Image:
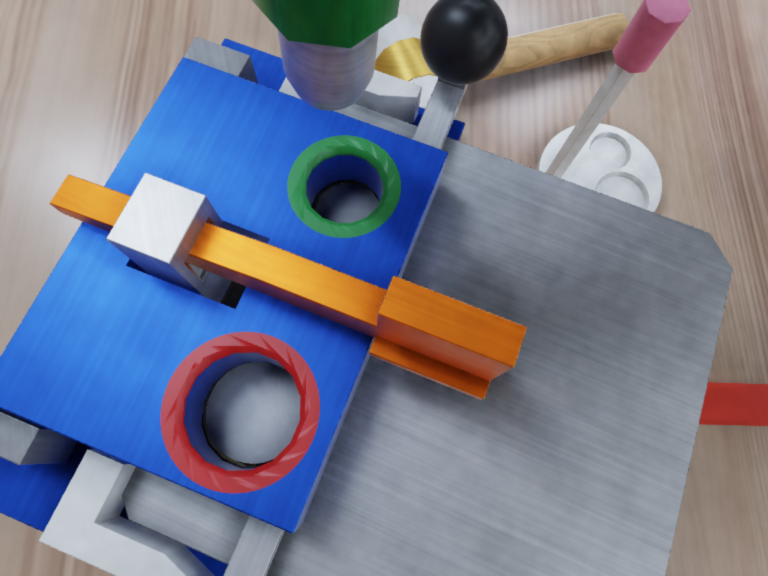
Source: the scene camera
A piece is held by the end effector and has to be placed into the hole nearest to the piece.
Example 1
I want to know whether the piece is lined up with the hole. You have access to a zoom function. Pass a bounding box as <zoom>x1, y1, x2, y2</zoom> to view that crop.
<zoom>150, 0, 520, 370</zoom>
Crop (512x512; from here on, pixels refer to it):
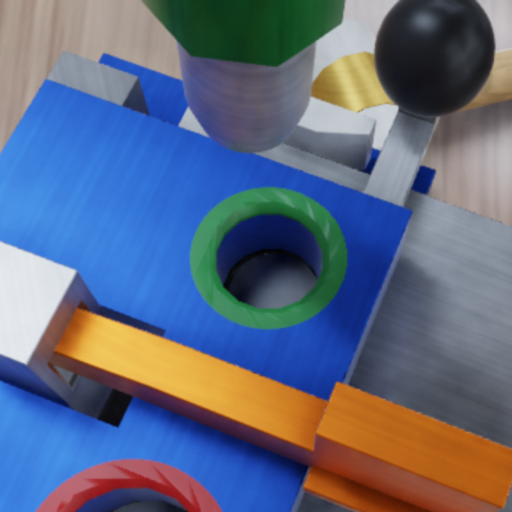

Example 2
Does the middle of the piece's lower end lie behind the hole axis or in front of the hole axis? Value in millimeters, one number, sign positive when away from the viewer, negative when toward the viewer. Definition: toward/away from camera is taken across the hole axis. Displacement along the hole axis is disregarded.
+8.8

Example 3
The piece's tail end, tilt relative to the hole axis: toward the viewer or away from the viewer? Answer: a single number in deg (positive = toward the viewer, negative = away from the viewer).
+3

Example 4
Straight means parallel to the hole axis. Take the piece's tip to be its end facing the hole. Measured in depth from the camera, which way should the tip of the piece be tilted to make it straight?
Toward the camera

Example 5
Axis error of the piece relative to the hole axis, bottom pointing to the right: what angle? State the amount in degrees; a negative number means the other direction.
-3

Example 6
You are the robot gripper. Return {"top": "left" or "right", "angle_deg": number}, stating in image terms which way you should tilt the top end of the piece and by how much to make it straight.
{"top": "left", "angle_deg": 3}
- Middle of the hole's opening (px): (268, 256)
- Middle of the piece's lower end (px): (248, 108)
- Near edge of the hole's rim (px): (274, 309)
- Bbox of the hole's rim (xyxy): [211, 205, 326, 309]
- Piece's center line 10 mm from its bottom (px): (247, 60)
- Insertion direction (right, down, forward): [-0.03, 0.29, 0.96]
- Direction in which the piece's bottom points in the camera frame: [-0.08, 0.24, 0.97]
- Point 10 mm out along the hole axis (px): (266, 226)

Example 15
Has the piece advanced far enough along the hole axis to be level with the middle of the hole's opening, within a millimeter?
No
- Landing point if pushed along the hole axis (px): (259, 211)
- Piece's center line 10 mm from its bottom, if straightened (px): (243, 56)
